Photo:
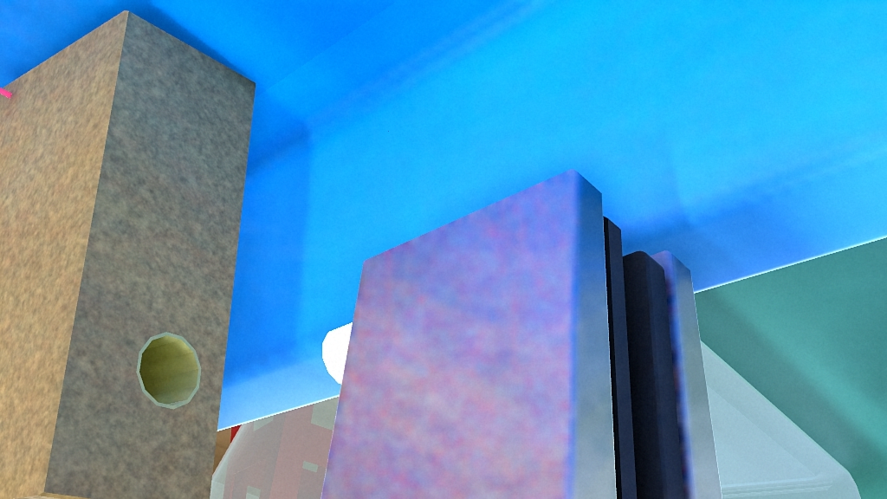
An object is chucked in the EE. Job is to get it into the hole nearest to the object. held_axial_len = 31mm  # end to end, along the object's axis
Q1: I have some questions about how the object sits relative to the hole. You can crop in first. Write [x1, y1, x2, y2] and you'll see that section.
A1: [120, 169, 450, 499]
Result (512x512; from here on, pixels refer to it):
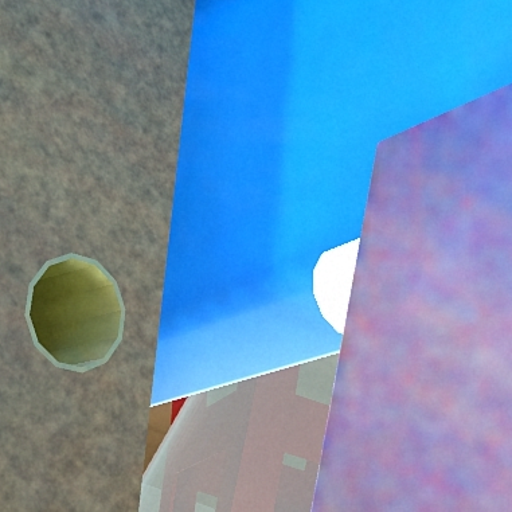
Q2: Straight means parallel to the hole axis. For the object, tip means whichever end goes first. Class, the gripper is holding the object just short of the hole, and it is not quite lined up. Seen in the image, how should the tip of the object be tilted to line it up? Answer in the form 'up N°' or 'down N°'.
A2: up 6°
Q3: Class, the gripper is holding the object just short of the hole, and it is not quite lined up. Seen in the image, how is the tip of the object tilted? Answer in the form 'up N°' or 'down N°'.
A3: down 6°
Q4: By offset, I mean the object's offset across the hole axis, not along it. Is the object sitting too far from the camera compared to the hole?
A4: Yes
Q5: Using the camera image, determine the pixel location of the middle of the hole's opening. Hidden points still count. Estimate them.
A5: (76, 312)
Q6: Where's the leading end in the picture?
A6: (346, 291)
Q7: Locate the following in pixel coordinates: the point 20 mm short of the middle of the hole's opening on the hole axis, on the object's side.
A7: (258, 268)
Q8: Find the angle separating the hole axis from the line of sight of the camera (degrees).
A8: 37
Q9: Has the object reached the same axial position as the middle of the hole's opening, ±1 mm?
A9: No
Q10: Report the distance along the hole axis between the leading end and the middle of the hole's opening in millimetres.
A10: 23 mm
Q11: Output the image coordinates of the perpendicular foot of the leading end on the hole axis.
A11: (292, 259)
